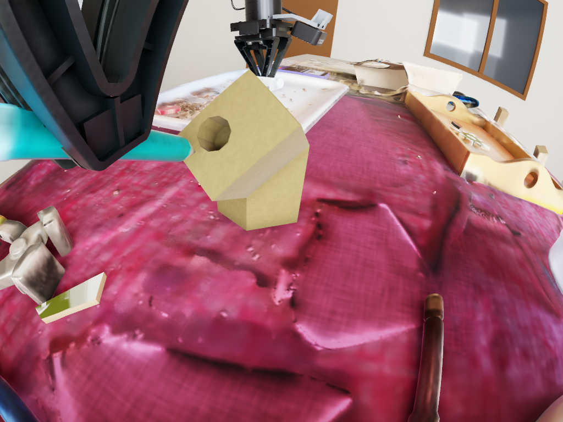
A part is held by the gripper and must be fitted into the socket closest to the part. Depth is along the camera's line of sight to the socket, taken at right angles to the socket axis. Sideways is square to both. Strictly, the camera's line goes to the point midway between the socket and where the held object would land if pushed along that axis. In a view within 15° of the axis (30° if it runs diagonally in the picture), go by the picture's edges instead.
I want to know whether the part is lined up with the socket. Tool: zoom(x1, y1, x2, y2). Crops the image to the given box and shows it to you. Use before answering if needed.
zoom(140, 90, 270, 220)
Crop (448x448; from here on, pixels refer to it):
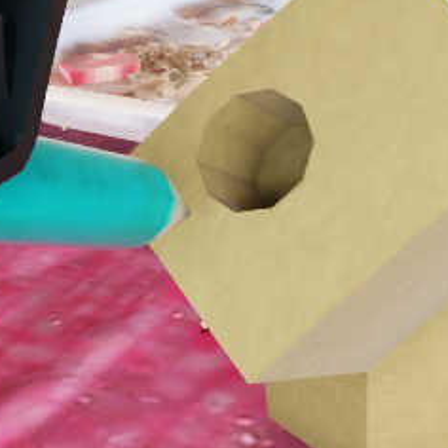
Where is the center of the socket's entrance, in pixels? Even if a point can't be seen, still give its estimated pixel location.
(253,149)
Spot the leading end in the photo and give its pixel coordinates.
(186,213)
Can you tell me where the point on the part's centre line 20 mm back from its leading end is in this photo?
(44,193)
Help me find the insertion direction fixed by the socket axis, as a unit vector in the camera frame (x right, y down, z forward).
[0.18, -0.08, 0.98]
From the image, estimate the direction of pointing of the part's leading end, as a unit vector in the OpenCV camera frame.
[0.17, -0.14, 0.98]
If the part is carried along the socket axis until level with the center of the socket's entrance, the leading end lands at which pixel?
(235,226)
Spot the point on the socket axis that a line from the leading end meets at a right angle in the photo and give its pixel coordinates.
(206,128)
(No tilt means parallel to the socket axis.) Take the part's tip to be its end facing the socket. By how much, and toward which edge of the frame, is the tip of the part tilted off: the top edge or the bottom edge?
3° toward the top edge
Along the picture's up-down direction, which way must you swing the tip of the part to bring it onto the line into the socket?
Downward
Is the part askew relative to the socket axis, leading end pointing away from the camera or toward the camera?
away
